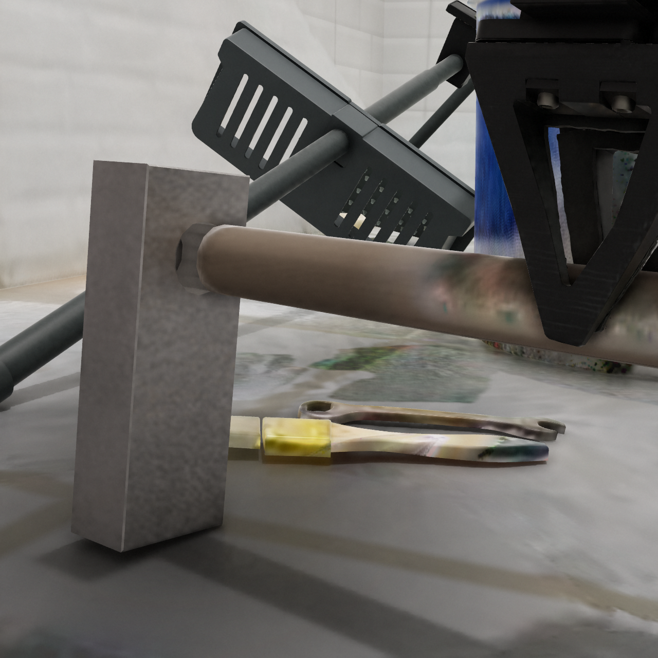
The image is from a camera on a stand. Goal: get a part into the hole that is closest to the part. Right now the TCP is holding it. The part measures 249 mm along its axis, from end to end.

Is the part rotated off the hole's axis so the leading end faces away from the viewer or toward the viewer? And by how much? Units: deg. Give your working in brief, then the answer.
Leading end at (221, 259)
50 mm back along its center line: (327, 274)
If it were straight, that would be at (326, 274)
The difference has a component of 0.6 px away from the viewer
At about 1.77 px/mm, that's 0.6 / 1.77 = 0.3 mm
Its tail end leans asin(0.3 / 50) = 0° that way
Answer: 0°
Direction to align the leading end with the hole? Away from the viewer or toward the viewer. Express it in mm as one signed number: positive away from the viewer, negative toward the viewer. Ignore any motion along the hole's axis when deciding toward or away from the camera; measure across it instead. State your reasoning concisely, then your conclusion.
Leading end at (221, 259), hole at (202, 258)
Gap along the axis ≈ 1.0 mm
Pushed straight in, it lands at (218, 259)
Its miss has a component of 16.9 px away from the viewer
Scale that way ≈ 1.89 px/mm
Offset = 16.9 / 1.89 = 8.9 mm
Answer: -8.9
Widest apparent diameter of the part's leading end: 70 px
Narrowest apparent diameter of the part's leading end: 47 px
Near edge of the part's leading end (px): (196, 255)
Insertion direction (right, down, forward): [-0.79, -0.14, 0.60]
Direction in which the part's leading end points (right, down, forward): [-0.79, -0.14, 0.59]
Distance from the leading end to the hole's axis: 8.9 mm
